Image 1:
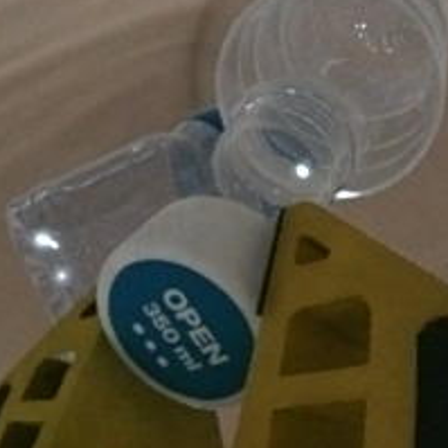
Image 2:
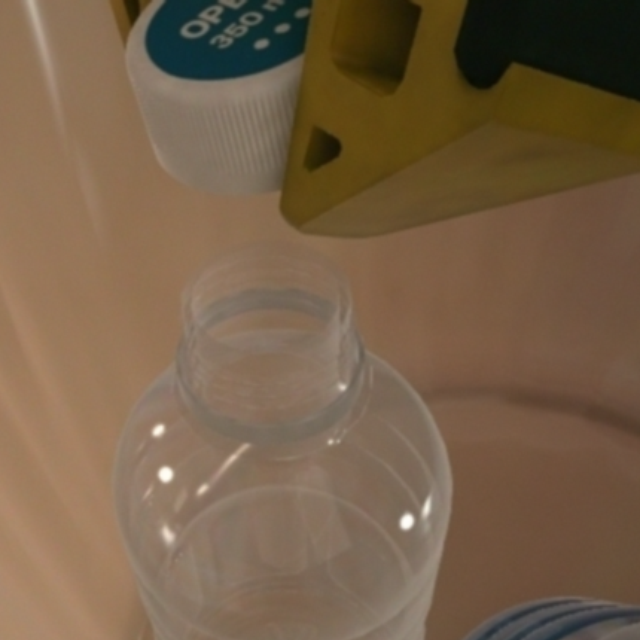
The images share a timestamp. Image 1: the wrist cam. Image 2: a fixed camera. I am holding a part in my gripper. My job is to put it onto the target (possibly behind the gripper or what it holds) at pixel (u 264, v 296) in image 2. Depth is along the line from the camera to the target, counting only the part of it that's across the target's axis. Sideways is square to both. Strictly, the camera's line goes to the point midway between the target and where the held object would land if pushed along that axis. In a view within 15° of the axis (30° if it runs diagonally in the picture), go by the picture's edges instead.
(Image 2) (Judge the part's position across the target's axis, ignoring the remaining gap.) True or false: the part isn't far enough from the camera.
False
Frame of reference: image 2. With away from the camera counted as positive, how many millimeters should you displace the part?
-3 mm
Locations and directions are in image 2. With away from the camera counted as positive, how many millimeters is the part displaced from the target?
3 mm
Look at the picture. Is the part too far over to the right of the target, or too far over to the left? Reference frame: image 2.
right
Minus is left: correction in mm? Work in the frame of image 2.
-2 mm
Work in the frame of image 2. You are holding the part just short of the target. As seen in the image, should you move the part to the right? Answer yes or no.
No
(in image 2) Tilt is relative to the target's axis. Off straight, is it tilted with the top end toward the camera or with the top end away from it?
Top toward
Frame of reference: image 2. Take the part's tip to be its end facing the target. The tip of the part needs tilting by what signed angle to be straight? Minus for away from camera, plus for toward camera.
+3°
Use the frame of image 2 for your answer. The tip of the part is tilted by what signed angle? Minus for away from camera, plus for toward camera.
-3°
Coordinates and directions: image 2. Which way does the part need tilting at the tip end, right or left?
Left
